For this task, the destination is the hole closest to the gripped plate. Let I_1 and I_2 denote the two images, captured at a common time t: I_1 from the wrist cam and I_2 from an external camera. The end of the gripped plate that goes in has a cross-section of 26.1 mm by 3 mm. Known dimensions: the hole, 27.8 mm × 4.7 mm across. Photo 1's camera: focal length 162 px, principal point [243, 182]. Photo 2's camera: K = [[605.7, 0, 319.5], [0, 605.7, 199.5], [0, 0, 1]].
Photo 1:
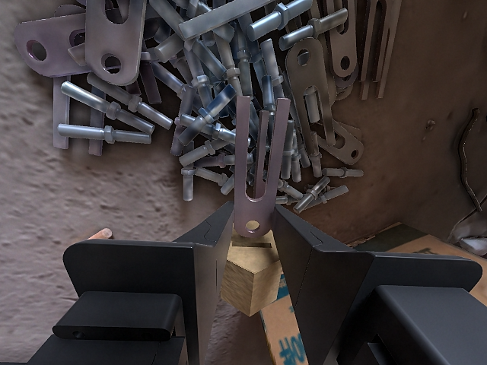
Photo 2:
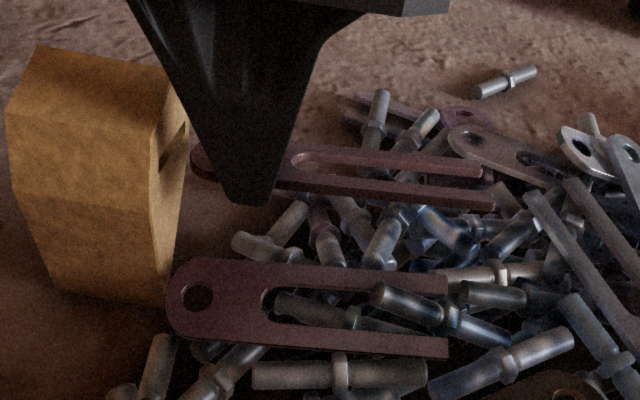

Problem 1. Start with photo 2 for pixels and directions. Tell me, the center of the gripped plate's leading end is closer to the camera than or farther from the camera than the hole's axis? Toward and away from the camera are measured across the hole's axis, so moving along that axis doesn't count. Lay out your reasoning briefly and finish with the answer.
Photo 2: leading end at [191, 153], hole at [172, 145]
Photo 1: leading end at [251, 236], hole at [251, 244]
Let g be the gap along the axis, d the offset away from photo 2's camera, and s the offset downward in photo 2
s ≈ 1.5 mm
In photo 2 it looks 5.6 mm out along the axis: 0.97 g + 0.22 d = 5.6
In photo 1 it looks -0.7 mm across the axis (right is positive): -0.94 d + 0.35 s = -0.7
Solving: g = 5.5 mm, d = 1.3 mm
So: farther
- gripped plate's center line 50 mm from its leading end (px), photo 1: [257, 169]
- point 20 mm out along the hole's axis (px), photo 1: [254, 220]
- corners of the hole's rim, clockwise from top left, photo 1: [232, 241], [270, 243], [272, 247], [231, 246]
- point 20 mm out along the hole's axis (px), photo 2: [240, 157]
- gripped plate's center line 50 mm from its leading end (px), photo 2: [360, 171]
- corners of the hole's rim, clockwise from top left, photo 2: [185, 119], [184, 133], [158, 174], [158, 159]
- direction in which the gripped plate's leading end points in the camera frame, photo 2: [-0.99, -0.10, 0.00]
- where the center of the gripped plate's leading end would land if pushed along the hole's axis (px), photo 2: [172, 150]
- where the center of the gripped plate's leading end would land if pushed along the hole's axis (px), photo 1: [250, 242]
